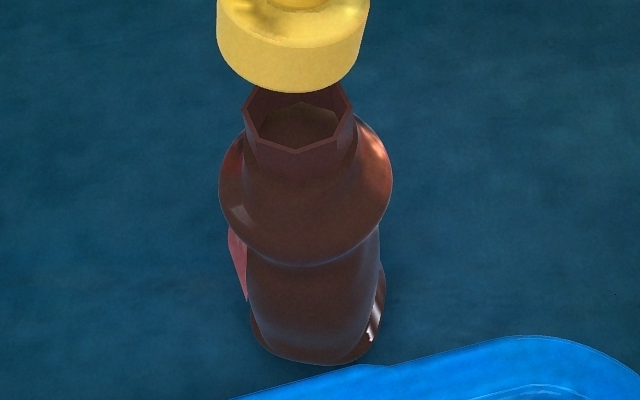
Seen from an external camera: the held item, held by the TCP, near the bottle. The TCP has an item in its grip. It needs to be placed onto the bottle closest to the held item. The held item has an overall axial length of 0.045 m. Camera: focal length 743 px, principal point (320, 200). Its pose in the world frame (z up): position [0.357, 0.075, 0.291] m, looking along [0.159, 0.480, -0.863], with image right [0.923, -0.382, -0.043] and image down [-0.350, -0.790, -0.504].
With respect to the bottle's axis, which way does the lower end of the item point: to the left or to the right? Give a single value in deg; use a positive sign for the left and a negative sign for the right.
+10

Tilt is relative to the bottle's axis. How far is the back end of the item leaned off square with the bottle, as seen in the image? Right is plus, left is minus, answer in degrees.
10°

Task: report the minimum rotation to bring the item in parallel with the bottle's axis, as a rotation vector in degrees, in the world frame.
[-2, -10, 0]

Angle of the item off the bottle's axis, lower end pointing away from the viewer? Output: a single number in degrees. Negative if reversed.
-1

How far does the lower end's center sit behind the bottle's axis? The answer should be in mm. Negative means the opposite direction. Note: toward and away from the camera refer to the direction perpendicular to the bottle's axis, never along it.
+5.7

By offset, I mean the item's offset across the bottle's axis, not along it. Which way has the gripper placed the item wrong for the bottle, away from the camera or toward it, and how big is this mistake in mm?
Away from the camera, 5.7 mm.

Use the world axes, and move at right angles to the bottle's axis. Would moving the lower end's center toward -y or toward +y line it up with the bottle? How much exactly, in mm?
-y, 5.6 mm

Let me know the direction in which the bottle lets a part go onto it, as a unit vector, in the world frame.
[0.00, 0.00, -1.00]
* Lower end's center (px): (288, 41)
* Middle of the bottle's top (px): (297, 107)
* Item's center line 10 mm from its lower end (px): (291, 11)
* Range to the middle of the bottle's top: 20.1 cm
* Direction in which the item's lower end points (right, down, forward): [-0.13, 0.53, 0.84]
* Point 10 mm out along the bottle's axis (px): (294, 83)
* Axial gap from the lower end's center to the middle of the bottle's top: 19.4 mm
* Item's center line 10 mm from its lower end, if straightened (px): (284, 12)
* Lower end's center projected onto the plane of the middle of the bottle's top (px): (293, 90)
